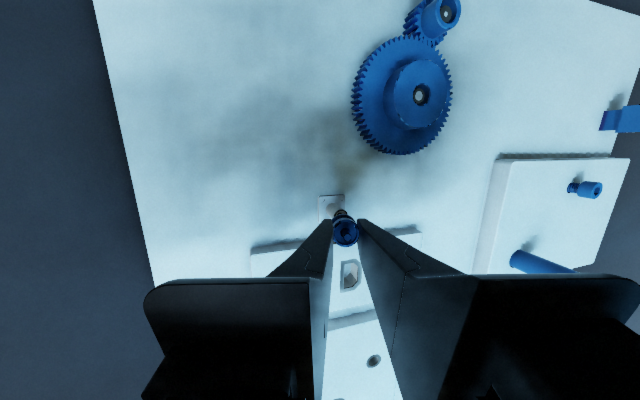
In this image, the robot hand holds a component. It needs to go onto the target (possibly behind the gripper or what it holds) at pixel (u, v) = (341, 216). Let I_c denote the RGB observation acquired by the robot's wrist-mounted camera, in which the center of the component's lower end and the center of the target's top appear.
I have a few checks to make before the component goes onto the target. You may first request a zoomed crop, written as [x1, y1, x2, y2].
[290, 190, 390, 290]
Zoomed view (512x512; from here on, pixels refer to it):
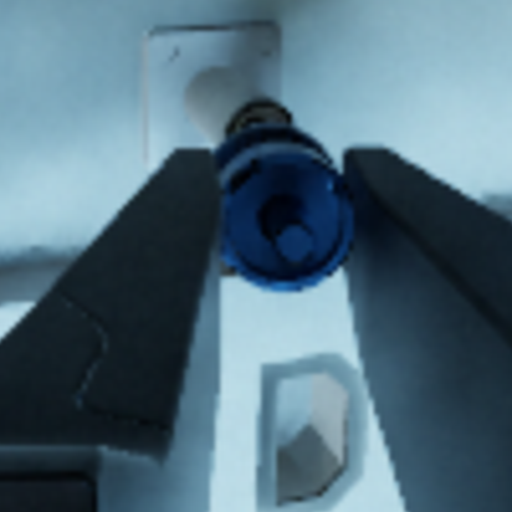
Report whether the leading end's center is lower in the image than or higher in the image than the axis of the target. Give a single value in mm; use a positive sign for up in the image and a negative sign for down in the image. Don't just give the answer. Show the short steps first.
Leading end at (269, 189), target at (261, 137)
Gap along the axis ≈ 2.8 mm
Pushed straight on, it lands at (260, 180)
Its miss has a component of 42.6 px down in the image
Scale that way ≈ 8.61 px/mm
Offset = 42.6 / 8.61 = 4.9 mm
Final answer: -4.9
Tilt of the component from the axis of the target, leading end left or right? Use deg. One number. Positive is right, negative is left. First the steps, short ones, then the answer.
Leading end at (269, 189)
20 mm back along its center line: (291, 236)
If it were straight, that would be at (353, 267)
The difference has a component of 57.8 px left
At about 10.27 px/mm, that's 57.8 / 10.27 = 5.6 mm
Its tail end leans asin(5.6 / 20) = 16° that way, so its leading end points right
Final answer: 16
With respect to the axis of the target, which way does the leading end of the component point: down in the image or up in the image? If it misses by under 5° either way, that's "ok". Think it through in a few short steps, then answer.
Leading end at (269, 189)
20 mm back along its center line: (291, 236)
If it were straight, that would be at (353, 267)
The difference has a component of 33.2 px up in the image
At about 10.25 px/mm, that's 33.2 / 10.25 = 3.2 mm
Its tail end leans asin(3.2 / 20) = 9° that way, so its leading end points down in the image
Final answer: down
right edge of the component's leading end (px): (338, 185)
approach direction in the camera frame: [-0.28, -0.24, 0.93]
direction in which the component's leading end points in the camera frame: [0.01, -0.09, 1.00]
